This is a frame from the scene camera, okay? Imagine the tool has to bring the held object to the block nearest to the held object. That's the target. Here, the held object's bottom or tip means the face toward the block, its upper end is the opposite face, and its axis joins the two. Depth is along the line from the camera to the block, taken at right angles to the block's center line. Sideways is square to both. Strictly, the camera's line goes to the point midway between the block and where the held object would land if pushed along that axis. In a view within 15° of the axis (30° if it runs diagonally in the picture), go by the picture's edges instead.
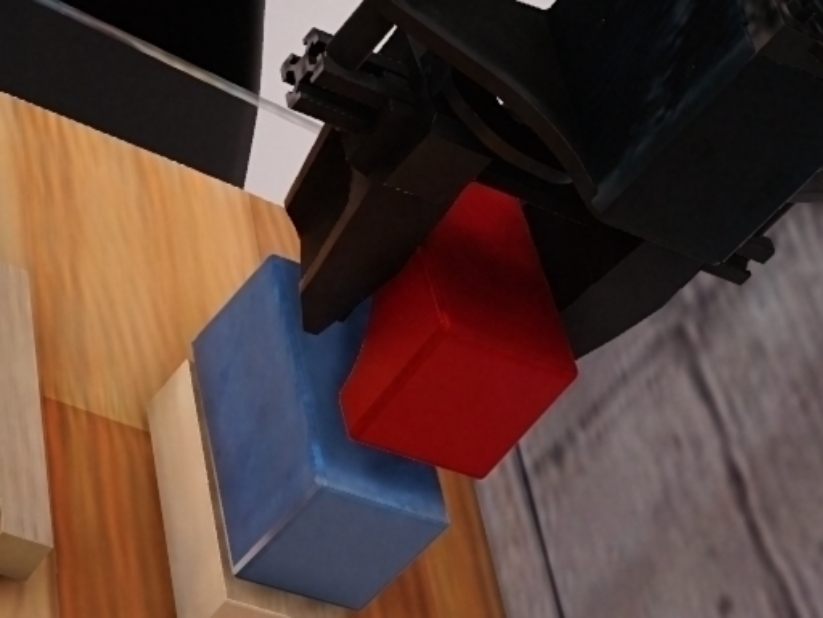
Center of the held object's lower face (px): [381, 340]
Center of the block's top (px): [361, 384]
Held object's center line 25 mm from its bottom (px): [460, 248]
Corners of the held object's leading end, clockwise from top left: [285, 202], [412, 250], [483, 485], [346, 442]
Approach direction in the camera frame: [-0.57, 0.65, 0.51]
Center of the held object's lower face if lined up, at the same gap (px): [386, 355]
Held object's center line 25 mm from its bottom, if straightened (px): [461, 250]
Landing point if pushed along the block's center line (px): [356, 368]

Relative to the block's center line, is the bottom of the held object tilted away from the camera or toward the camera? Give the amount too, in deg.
0°

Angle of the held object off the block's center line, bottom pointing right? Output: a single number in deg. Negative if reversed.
1

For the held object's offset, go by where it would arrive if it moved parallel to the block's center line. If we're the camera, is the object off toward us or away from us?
away from us

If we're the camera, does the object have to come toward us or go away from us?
toward us
